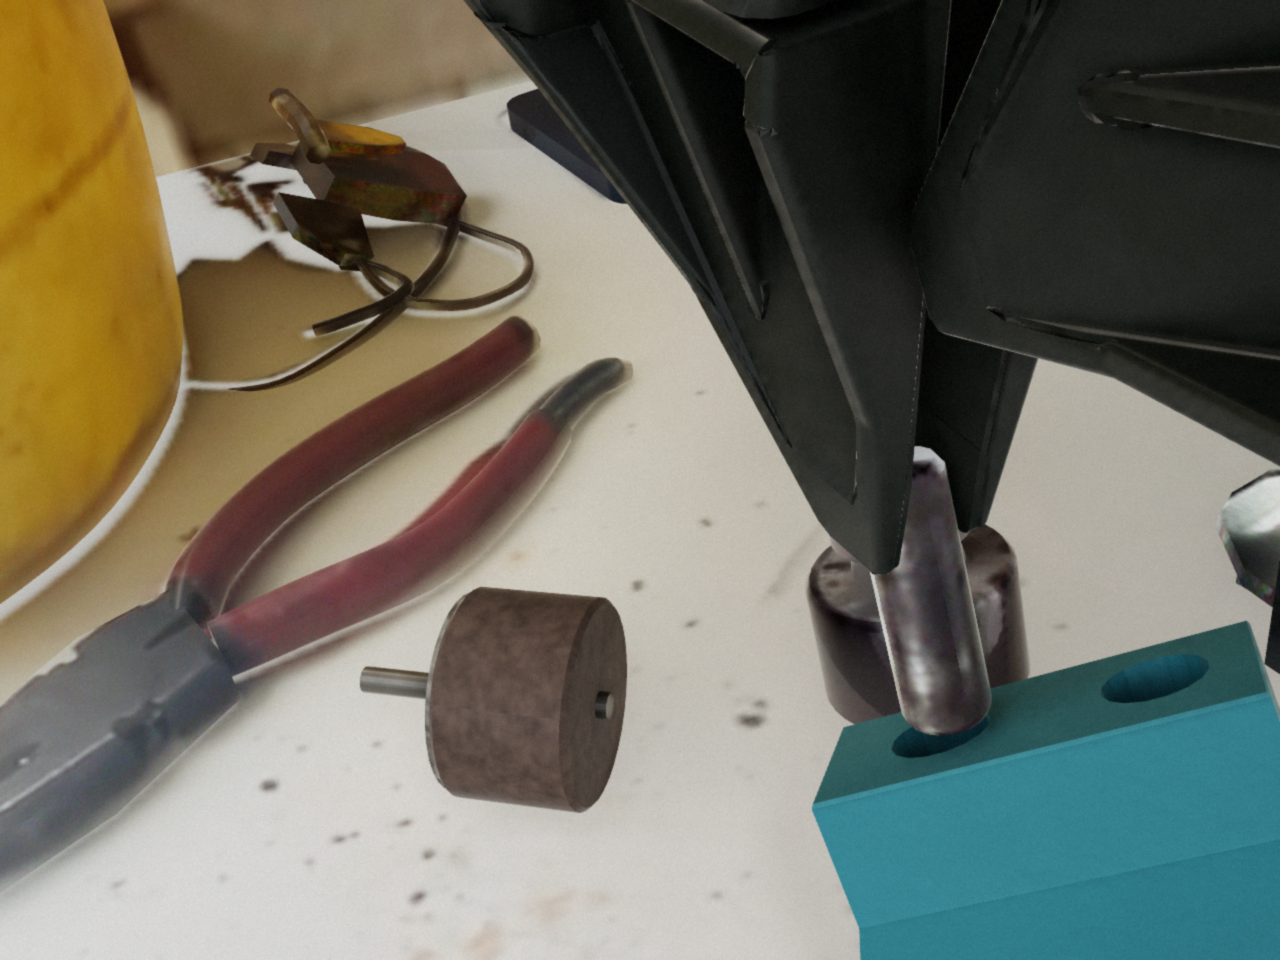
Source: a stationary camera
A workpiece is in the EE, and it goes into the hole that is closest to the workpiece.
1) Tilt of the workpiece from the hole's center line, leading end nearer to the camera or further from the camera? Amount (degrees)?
Further, 12 degrees
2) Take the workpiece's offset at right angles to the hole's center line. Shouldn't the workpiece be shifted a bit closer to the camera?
No
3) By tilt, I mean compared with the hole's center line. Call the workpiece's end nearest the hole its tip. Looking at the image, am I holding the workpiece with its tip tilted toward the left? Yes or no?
Yes
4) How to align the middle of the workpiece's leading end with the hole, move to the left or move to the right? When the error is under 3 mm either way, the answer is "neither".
neither
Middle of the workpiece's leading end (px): (948, 714)
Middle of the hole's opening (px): (940, 733)
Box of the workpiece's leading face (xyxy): [904, 691, 993, 739]
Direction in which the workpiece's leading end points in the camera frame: [0.25, 0.91, 0.34]
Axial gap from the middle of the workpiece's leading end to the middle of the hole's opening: 2.6 mm
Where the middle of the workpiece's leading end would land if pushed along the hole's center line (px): (955, 732)
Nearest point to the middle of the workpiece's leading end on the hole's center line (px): (933, 715)
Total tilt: 14 degrees
